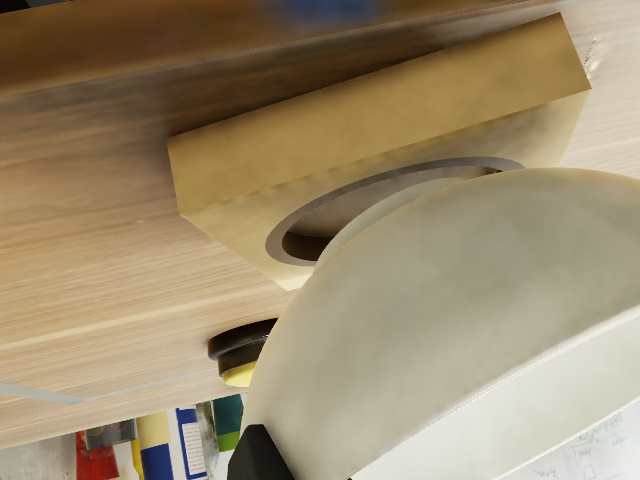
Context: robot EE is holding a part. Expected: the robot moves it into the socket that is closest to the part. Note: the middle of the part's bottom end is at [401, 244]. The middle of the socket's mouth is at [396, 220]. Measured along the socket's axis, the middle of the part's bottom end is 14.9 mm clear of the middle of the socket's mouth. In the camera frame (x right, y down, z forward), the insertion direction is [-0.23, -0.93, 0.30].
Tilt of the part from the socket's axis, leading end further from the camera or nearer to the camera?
Further
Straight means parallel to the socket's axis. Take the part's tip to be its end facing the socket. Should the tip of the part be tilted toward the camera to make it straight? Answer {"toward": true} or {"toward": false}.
{"toward": true}
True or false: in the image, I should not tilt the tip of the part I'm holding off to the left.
True
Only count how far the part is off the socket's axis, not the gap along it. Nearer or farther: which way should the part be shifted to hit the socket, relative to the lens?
Farther
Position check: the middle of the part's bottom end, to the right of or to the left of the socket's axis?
Left
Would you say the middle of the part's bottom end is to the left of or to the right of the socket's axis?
Left
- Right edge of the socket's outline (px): [512, 187]
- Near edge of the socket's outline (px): [384, 179]
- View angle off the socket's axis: 72.6°
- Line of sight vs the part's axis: 64.4°
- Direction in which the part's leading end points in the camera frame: [-0.41, -0.77, 0.49]
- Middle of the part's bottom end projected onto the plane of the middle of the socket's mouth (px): [388, 199]
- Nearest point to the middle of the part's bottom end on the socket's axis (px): [408, 261]
